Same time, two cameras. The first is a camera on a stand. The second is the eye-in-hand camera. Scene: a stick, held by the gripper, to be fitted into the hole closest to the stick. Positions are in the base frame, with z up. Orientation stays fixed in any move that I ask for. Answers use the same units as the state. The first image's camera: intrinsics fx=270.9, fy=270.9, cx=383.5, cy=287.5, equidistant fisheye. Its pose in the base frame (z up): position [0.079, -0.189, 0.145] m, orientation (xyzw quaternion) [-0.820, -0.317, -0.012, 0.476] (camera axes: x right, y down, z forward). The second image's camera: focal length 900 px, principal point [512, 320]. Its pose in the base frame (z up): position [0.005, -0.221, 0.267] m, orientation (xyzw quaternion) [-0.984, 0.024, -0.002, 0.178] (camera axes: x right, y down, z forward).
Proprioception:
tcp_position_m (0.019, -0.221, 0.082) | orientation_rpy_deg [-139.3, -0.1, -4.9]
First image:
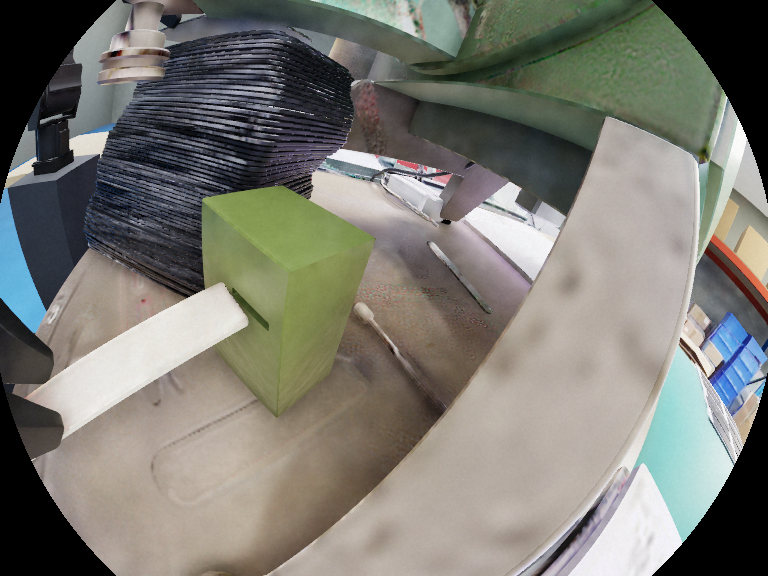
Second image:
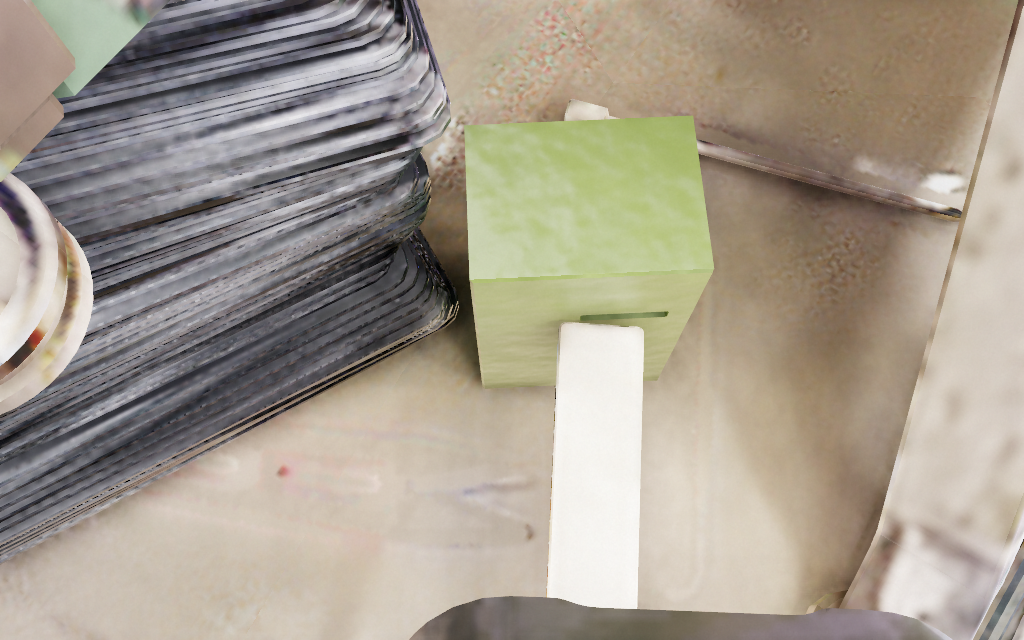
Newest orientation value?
[-139.3, -0.1, -4.9]
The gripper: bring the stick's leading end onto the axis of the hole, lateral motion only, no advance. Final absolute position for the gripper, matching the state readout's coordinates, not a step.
(0.024, -0.221, 0.082)
